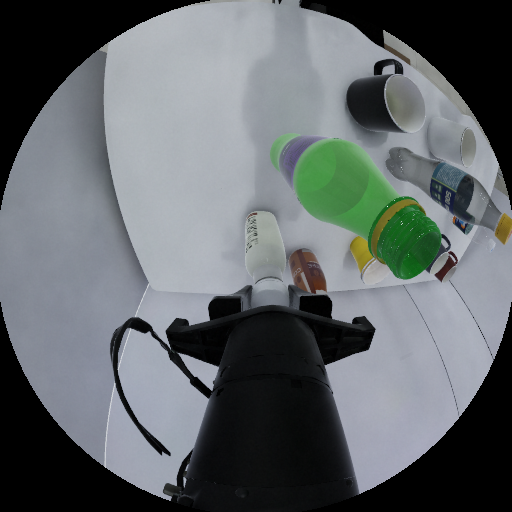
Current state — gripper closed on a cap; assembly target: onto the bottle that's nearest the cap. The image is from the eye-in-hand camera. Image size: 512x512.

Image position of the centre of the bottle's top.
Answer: (269, 286)

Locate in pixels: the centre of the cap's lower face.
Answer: (270, 294)

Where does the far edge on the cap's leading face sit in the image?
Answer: (271, 308)

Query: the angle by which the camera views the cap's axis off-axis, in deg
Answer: 36°

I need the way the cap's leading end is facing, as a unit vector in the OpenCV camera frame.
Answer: [0.06, -0.41, 0.91]

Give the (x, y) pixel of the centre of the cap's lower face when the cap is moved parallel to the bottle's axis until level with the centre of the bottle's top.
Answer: (268, 284)

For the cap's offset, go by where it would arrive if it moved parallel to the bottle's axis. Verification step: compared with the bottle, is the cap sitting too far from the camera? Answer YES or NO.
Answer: NO

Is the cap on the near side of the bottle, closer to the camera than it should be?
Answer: Yes

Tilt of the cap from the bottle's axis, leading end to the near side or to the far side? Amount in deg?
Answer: far side, 16°
